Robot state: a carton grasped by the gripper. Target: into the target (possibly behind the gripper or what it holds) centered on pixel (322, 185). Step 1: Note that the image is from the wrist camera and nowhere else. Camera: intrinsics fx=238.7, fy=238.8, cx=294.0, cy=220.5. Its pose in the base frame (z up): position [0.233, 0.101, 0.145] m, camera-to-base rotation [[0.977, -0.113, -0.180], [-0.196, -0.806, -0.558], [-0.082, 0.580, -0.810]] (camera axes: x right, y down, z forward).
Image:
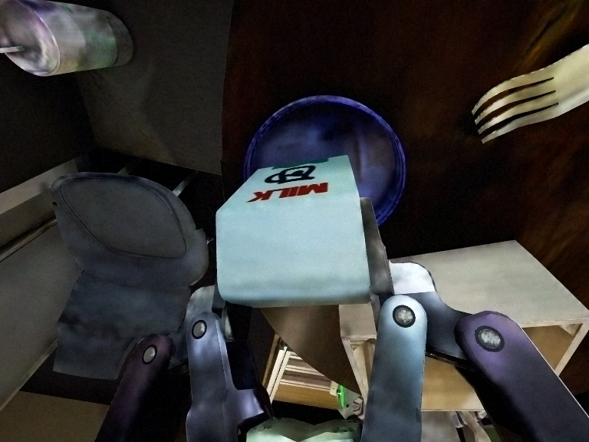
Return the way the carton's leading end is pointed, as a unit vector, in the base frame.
[0.02, -0.13, -0.99]
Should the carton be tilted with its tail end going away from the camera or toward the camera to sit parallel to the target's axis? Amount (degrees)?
7 degrees away
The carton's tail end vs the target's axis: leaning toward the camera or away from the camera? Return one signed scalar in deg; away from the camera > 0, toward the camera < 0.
-7
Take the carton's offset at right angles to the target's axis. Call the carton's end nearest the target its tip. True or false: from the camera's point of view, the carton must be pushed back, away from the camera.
False
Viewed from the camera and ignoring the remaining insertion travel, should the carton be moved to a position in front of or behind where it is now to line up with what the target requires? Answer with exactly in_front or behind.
in_front
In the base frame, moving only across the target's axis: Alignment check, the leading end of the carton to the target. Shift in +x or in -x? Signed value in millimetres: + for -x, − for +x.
-8.6
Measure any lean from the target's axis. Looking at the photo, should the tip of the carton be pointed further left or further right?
It should be pointed further left.
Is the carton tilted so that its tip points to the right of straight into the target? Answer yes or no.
yes
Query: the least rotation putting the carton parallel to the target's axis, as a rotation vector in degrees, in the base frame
[7, 1, 0]
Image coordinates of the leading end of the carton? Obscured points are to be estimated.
[309, 202]
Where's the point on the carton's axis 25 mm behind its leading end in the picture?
[305, 223]
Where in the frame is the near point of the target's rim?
[325, 100]
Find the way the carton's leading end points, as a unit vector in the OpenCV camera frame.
[0.12, -0.48, 0.87]
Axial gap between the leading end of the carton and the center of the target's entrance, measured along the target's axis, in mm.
7.3 mm
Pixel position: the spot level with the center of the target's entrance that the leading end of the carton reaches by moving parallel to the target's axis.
[309, 196]
